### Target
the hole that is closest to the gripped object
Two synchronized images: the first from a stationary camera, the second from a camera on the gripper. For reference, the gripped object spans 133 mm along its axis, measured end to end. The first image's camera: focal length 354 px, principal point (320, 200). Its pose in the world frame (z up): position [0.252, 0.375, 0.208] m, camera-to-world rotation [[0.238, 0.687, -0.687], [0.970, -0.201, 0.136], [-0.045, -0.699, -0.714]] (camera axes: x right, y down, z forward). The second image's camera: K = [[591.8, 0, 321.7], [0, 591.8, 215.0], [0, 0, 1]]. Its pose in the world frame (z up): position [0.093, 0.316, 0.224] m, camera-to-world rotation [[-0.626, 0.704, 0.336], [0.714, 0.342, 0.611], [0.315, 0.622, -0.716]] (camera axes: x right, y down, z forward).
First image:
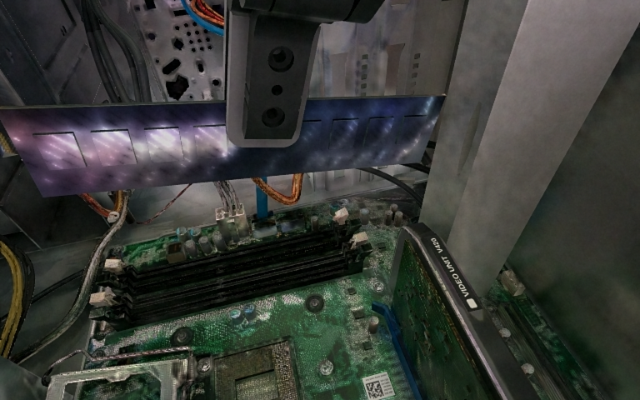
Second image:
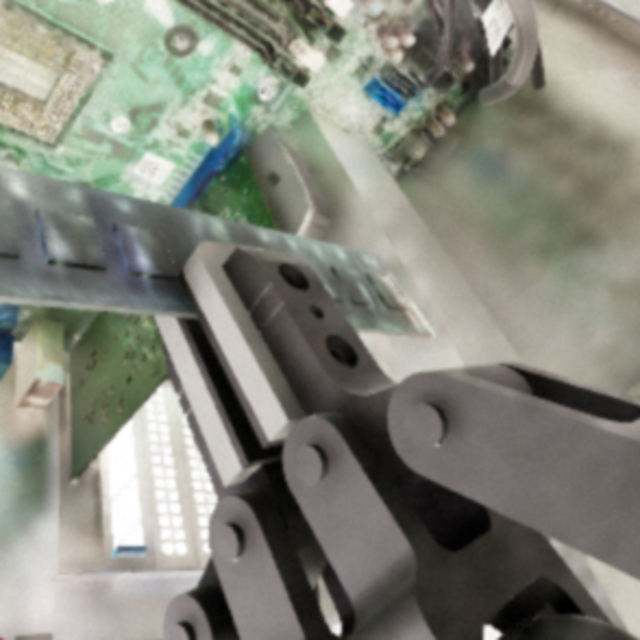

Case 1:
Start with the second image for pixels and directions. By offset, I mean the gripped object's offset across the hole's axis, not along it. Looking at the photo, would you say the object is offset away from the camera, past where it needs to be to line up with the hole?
No
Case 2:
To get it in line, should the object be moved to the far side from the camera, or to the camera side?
To the far side from the camera, 5.2 mm.
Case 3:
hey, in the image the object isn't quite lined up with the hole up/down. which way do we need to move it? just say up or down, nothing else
down
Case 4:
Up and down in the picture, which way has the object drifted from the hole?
Up
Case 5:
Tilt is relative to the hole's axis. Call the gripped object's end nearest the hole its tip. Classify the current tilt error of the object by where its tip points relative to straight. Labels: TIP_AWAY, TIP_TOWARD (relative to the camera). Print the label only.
TIP_AWAY
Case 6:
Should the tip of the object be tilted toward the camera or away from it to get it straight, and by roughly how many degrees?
Toward the camera, 7°
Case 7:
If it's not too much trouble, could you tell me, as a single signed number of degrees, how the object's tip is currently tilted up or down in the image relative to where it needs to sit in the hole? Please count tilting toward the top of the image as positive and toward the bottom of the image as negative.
+8°
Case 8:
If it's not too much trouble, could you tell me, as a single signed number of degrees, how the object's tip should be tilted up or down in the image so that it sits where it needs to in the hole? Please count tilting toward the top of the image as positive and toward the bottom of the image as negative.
-8°
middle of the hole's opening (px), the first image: (467, 142)
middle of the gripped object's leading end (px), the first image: (431, 130)
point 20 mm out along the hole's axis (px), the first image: (414, 152)
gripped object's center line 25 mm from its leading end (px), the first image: (373, 134)
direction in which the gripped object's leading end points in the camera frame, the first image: [0.95, -0.11, 0.29]
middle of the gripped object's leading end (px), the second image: (404, 294)
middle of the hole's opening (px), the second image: (384, 347)
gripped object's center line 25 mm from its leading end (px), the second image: (346, 284)
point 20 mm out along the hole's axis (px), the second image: (336, 332)
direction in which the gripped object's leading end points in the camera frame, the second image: [0.68, 0.19, 0.71]
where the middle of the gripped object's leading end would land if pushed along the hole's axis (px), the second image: (415, 299)
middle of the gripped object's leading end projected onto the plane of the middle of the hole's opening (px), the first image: (443, 128)
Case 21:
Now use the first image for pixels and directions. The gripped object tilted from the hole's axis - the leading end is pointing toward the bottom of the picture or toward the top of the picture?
down
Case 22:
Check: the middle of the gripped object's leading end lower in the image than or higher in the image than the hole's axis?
higher
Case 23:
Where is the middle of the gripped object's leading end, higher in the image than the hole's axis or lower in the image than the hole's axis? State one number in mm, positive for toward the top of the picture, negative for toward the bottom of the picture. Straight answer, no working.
6.7
